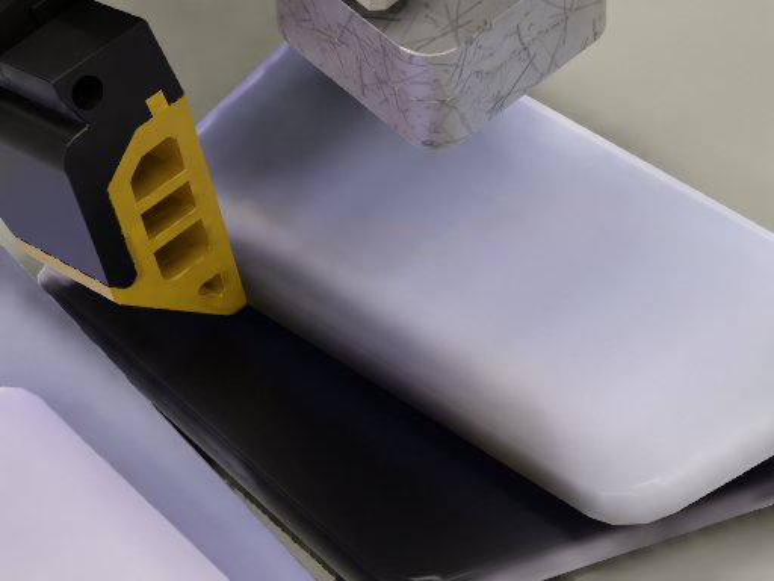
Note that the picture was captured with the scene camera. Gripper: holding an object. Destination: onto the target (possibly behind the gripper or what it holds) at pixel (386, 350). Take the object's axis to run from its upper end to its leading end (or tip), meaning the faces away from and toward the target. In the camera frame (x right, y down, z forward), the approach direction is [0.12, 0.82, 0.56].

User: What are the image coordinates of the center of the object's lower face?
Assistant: (464, 268)

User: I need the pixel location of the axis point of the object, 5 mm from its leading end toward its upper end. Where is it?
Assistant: (457, 248)

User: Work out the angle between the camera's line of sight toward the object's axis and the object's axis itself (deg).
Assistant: 52

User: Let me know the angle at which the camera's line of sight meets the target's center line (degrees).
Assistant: 55

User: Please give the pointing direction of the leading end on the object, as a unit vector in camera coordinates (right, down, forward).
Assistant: [0.28, 0.75, 0.61]

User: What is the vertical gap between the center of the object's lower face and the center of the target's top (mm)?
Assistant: 11.8

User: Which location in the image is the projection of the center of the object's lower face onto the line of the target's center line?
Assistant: (379, 298)

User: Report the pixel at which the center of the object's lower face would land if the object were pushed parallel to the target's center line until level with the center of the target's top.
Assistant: (470, 320)

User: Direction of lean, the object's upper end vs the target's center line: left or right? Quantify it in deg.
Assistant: 9 degrees left

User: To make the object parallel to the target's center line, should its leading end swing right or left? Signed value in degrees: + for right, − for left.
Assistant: -9

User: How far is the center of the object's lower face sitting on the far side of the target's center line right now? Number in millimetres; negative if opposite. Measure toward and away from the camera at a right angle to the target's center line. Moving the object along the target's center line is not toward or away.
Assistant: 5.9

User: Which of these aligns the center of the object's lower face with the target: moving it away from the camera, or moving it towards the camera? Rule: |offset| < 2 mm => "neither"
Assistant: Towards

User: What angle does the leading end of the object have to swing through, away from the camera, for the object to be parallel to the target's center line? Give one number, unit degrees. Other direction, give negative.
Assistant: -4

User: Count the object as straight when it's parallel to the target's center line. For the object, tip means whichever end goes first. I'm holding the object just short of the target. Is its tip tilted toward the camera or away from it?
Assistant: Away from the camera.

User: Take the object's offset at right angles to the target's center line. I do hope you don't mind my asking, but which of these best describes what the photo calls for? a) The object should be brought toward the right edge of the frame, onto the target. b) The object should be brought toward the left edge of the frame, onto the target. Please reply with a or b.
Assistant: b
